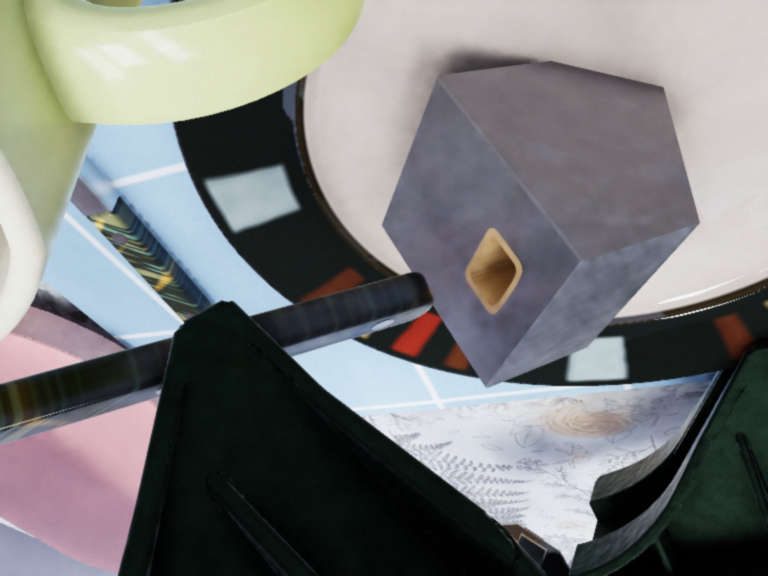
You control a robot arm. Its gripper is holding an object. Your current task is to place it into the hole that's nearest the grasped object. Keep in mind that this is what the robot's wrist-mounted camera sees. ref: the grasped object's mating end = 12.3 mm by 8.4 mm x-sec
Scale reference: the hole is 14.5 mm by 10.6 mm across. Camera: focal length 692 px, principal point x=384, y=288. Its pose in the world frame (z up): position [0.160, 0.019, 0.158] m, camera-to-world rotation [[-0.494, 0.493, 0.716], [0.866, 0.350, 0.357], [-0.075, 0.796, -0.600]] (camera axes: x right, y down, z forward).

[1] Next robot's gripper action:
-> Tilt the object's back end 3 deg to the near side, pivoting on its leading end. Roll it 13 deg counterclockwise, as seen from its back end. Shift the object 1.34 cm to the near side. Then slide it straight in.

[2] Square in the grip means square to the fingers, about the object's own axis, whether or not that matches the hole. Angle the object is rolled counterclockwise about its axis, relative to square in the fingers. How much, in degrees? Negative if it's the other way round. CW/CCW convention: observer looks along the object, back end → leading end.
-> -13

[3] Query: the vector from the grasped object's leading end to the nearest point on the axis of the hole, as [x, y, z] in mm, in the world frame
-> [-12.4, 0.2, 5.1]

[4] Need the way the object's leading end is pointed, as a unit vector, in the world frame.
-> [-0.26, 0.82, -0.51]

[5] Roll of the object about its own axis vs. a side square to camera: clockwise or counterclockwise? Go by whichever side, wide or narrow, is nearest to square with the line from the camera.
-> counterclockwise

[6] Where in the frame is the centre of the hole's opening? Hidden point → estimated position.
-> x=492, y=272

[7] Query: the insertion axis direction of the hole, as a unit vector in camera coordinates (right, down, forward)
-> [0.85, -0.25, 0.47]

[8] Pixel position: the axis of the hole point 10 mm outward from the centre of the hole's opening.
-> x=455, y=284

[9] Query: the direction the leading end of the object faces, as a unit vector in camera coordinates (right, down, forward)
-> [0.88, -0.24, 0.41]

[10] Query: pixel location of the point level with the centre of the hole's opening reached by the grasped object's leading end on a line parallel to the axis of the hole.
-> x=459, y=282
